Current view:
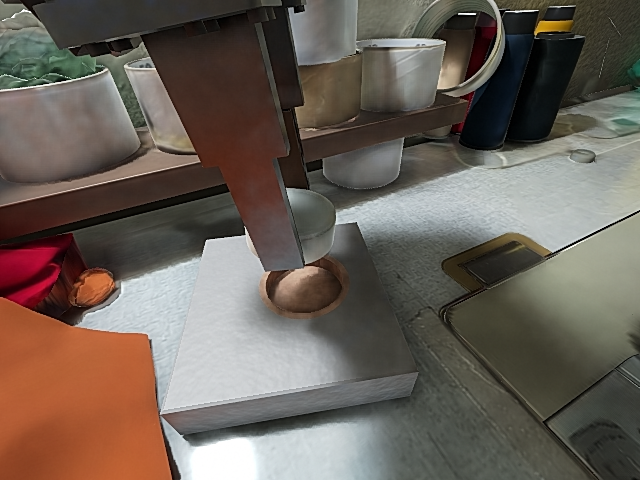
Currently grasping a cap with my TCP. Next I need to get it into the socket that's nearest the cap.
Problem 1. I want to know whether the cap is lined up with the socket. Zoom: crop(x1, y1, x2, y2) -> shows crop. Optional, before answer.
crop(210, 190, 370, 350)
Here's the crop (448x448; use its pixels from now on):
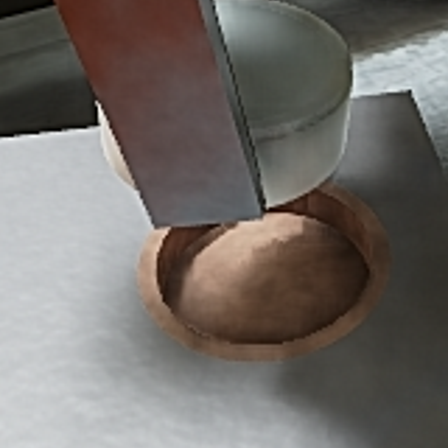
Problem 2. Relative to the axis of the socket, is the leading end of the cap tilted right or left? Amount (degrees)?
Left, 6°
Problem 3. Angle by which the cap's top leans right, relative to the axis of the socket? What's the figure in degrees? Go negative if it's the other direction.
6
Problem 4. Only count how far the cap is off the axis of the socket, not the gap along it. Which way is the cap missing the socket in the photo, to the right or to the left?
It's missing it to the left.
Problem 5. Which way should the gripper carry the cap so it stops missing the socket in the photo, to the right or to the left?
It should carry it to the right.
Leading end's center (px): (225, 132)
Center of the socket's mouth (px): (264, 255)
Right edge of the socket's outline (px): (370, 240)
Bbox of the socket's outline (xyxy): [155, 182, 372, 345]
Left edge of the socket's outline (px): (155, 270)
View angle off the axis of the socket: 43°
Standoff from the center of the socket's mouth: 31.8 mm
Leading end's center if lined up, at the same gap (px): (250, 129)
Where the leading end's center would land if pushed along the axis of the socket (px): (243, 258)
